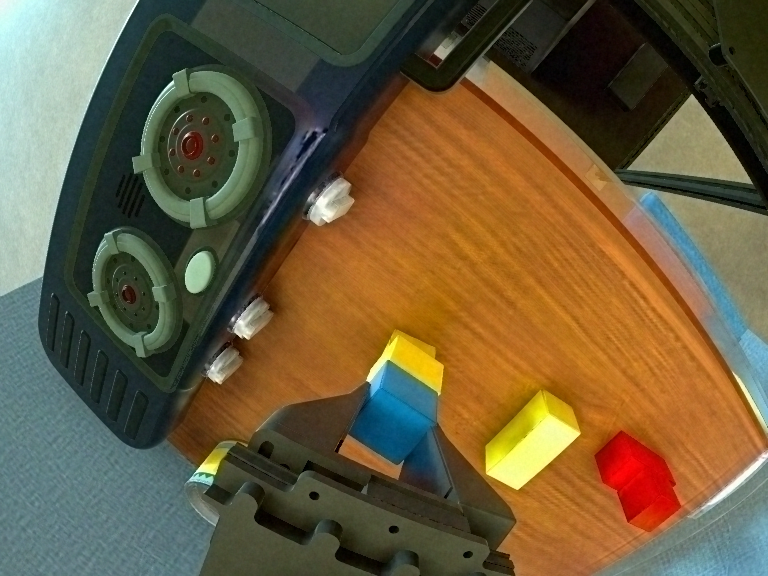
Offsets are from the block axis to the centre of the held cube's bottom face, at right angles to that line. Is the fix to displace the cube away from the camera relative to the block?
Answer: Yes
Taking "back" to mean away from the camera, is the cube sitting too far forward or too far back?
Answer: too far forward
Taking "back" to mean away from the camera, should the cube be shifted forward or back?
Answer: back
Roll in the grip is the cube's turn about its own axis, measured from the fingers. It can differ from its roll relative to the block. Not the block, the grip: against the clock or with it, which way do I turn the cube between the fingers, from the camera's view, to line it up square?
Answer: against
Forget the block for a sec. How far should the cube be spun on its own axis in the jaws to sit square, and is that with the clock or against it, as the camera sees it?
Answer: 10 degrees against the clock
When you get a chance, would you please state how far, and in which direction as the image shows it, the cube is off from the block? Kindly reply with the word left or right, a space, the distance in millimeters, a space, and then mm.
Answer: left 0.9 mm
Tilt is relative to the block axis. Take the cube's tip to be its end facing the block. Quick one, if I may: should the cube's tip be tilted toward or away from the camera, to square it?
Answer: Toward
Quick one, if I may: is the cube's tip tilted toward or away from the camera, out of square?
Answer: Away
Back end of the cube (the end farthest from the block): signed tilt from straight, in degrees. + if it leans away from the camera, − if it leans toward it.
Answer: -6°
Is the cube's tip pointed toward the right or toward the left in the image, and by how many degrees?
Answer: Toward the left, 2°
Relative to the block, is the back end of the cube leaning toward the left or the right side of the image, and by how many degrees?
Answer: Toward the right side, 2 degrees
